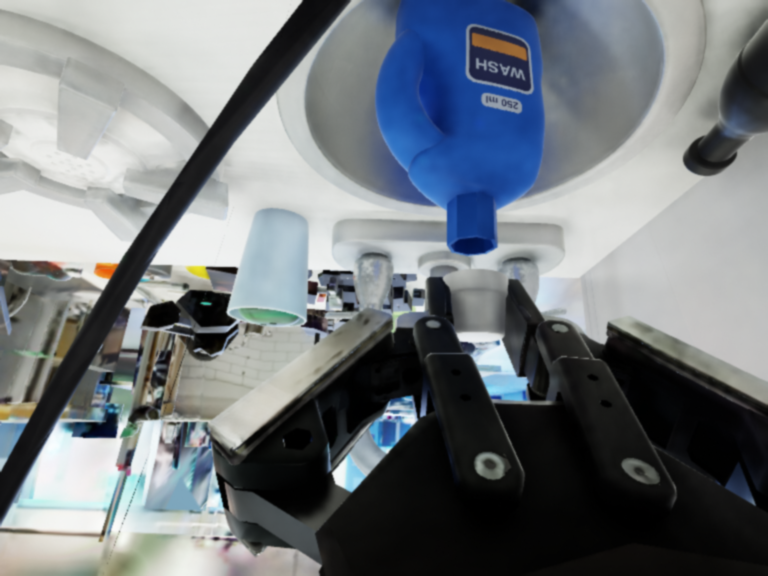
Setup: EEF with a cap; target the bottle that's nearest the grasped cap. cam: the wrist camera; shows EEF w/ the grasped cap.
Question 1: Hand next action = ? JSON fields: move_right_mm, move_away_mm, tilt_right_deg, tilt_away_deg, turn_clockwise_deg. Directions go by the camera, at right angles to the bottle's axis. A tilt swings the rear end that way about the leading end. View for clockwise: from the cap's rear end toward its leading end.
{"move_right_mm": -0.6, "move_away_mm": -1.6, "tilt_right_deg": 0, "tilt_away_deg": -1, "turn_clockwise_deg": 0}
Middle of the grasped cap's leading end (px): (474, 279)
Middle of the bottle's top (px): (472, 246)
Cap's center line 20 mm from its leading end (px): (475, 329)
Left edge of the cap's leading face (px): (441, 280)
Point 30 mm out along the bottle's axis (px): (473, 319)
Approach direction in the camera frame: [0.05, -0.95, 0.32]
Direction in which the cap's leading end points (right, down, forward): [0.05, -0.95, 0.31]
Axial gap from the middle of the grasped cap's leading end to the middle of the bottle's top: 13.6 mm
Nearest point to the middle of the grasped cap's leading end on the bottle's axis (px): (472, 278)
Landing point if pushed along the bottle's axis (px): (473, 247)
